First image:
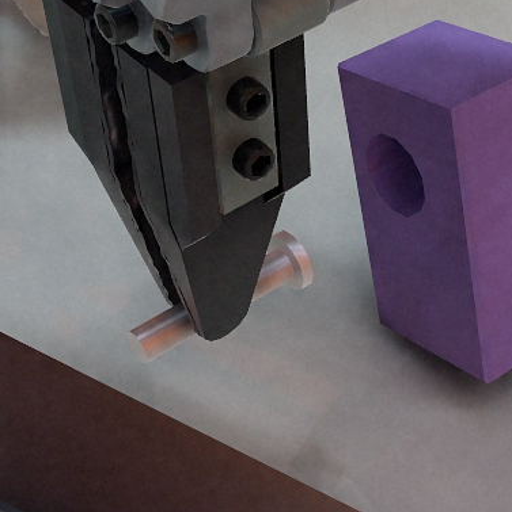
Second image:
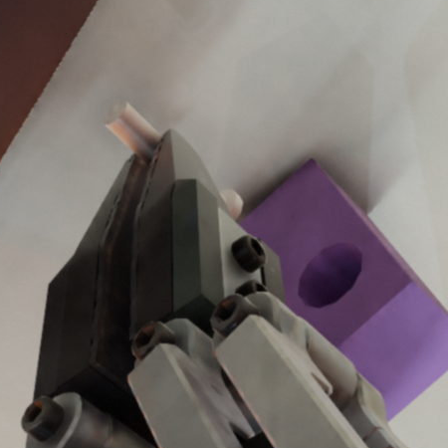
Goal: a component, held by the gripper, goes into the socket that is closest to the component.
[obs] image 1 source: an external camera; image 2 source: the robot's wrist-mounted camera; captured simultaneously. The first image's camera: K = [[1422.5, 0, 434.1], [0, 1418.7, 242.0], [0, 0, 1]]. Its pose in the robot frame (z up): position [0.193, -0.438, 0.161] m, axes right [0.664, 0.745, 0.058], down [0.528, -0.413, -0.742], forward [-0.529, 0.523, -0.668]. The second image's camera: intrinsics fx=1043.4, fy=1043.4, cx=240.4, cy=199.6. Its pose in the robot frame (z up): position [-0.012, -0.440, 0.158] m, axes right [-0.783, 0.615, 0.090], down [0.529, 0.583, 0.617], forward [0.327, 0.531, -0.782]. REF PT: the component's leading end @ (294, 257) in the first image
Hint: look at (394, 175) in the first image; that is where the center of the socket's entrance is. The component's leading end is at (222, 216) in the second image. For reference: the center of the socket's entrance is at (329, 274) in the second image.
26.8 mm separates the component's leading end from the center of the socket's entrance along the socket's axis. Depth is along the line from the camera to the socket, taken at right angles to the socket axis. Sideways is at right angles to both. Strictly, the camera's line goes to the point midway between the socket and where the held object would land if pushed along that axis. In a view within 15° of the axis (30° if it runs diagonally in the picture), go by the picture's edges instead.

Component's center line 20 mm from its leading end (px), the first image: (191, 316)
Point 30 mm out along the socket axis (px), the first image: (255, 247)
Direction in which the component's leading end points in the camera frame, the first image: [0.75, -0.45, 0.49]
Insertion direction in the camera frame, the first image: [0.75, -0.41, 0.52]
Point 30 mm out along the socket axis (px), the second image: (238, 186)
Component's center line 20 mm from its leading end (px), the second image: (152, 149)
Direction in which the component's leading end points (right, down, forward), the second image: [0.62, 0.61, 0.49]
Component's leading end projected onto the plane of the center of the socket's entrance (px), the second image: (304, 291)
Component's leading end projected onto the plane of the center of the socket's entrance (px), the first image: (418, 192)

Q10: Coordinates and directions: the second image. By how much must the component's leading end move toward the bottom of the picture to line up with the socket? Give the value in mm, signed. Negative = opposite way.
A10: -6.0

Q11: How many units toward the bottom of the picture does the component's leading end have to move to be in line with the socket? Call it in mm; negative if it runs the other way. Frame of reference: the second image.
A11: -6.0

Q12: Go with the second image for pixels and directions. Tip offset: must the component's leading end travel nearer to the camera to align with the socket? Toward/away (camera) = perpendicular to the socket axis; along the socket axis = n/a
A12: Yes

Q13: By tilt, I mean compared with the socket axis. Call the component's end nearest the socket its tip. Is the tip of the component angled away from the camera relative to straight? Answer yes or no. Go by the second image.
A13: no

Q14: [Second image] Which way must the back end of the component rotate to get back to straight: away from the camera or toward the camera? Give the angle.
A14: Toward the camera, 3°

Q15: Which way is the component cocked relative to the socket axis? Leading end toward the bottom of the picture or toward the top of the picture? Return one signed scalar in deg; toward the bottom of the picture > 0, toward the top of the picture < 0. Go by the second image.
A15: 1
